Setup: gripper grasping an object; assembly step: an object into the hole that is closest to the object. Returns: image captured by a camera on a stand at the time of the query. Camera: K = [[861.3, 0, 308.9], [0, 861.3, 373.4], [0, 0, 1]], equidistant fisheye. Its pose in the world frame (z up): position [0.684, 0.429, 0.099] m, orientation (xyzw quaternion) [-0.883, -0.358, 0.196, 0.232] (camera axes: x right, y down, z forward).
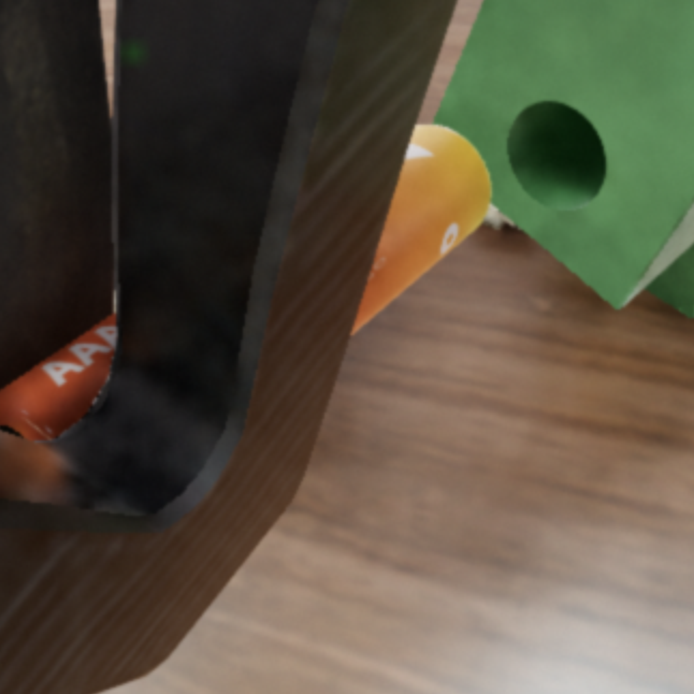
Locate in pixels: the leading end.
(440, 179)
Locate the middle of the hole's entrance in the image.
(555, 156)
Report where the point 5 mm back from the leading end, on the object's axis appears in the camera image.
(409, 201)
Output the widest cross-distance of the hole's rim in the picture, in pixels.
114
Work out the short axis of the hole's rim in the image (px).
93
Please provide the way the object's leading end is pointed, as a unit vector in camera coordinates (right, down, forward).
[0.60, -0.52, 0.61]
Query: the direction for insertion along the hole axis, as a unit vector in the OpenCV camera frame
[0.69, -0.44, 0.57]
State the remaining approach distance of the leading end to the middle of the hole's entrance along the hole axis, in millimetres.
14.9 mm
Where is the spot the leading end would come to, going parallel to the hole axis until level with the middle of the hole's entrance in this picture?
(530, 136)
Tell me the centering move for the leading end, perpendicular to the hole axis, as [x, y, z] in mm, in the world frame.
[3.1, -0.1, -0.8]
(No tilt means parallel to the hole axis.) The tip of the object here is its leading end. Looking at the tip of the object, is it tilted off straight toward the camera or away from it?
Away
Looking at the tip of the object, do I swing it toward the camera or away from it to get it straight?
Toward
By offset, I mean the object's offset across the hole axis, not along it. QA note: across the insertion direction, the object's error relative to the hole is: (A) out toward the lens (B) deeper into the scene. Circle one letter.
B
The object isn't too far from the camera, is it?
Yes, it is.
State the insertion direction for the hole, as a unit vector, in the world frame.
[-0.07, 0.94, -0.35]
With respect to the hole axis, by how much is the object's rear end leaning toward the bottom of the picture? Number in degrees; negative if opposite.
6
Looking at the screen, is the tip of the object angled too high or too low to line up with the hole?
Too high
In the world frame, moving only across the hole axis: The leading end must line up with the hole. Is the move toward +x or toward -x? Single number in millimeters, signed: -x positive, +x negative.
-3.1
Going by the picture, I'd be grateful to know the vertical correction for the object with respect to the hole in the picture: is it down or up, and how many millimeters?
Down, 2.8 mm
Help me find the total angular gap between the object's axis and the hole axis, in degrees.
7
